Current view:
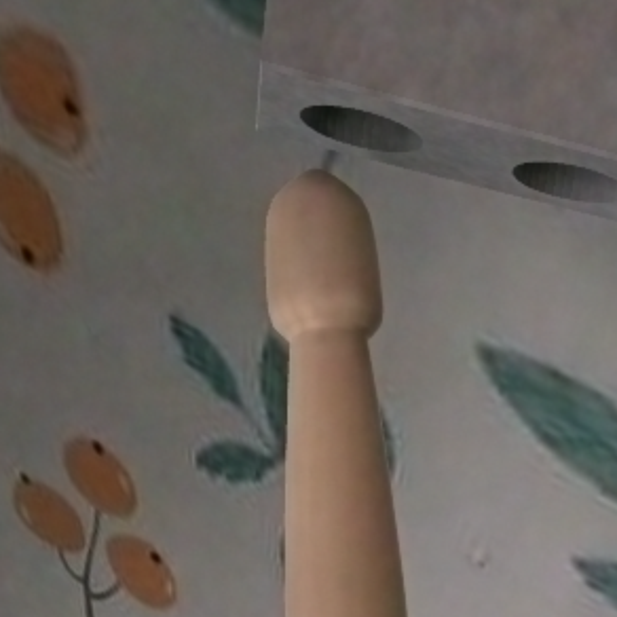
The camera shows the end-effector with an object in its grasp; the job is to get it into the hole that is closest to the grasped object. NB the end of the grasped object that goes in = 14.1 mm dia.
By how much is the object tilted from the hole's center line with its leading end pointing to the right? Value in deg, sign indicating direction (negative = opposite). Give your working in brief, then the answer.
Leading end at [316, 173]
30 mm back along its center line: [331, 431]
If it were straight, that would be at [287, 437]
The difference has a component of 43.2 px to the right
At about 8.15 px/mm, that's 43.2 / 8.15 = 5.3 mm
Its rear end leans asin(5.3 / 30) = 10° that way, so its leading end points to the left
Final answer: -10
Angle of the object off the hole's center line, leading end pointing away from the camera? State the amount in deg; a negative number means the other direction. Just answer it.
13
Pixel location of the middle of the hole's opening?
[361, 129]
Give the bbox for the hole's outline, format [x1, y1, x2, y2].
[299, 105, 422, 152]
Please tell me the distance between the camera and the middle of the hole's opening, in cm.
18.9 cm
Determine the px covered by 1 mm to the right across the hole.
8.5
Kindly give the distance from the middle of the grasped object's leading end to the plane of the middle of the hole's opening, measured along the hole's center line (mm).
5.6 mm
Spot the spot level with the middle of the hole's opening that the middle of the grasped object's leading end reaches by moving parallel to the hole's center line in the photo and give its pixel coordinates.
[321, 121]
